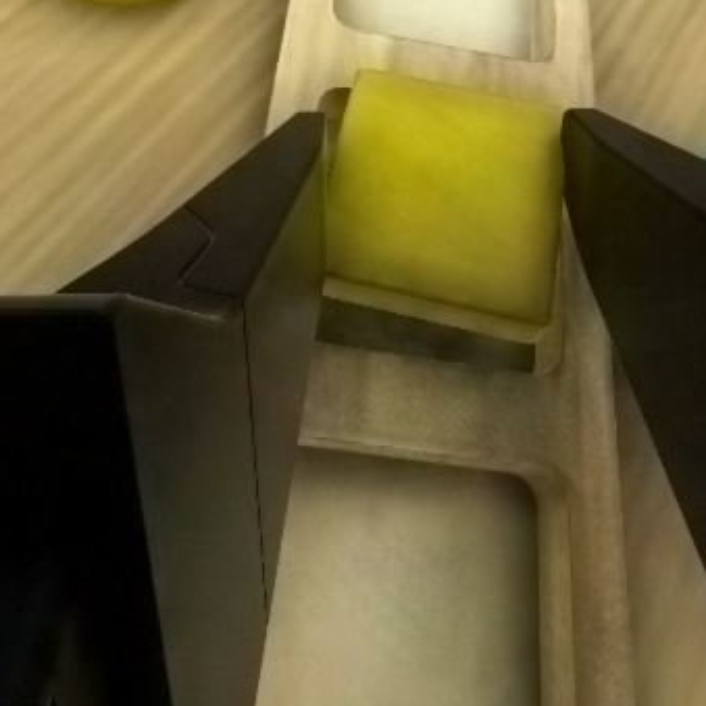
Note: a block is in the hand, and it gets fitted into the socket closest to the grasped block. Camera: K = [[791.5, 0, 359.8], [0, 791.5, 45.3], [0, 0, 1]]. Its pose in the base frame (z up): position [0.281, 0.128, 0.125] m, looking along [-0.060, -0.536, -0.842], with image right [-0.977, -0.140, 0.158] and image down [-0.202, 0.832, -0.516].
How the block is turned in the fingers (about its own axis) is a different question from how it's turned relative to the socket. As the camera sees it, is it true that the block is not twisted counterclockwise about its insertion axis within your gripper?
Yes

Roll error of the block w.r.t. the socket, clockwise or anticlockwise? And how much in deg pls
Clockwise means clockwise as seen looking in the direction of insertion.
clockwise, 7°

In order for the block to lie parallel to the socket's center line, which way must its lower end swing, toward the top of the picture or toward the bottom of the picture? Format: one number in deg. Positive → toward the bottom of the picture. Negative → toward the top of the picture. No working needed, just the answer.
-2

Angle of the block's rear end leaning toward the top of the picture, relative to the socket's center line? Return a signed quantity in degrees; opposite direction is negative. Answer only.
2

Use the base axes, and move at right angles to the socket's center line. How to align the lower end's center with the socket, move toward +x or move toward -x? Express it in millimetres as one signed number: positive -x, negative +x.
0.0

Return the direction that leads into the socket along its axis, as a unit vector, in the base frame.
[0.00, 0.00, -1.00]

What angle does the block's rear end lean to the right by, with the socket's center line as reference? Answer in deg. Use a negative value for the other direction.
-9

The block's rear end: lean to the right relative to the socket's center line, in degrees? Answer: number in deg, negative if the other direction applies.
-9

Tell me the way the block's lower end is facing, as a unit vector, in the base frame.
[-0.16, 0.01, -0.99]

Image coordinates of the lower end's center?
(438, 212)

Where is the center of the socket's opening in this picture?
(433, 219)

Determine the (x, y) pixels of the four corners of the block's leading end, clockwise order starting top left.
(357, 99), (557, 140), (535, 348), (304, 293)

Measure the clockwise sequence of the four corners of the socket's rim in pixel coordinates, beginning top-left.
(320, 82), (558, 123), (566, 379), (280, 337)

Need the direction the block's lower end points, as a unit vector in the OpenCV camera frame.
[-0.01, 0.55, 0.83]

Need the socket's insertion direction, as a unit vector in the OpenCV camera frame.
[-0.16, 0.52, 0.84]

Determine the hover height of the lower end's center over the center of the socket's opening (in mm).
3.1 mm

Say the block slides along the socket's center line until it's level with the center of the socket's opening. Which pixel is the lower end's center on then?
(433, 219)

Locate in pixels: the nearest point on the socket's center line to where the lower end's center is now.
(438, 212)
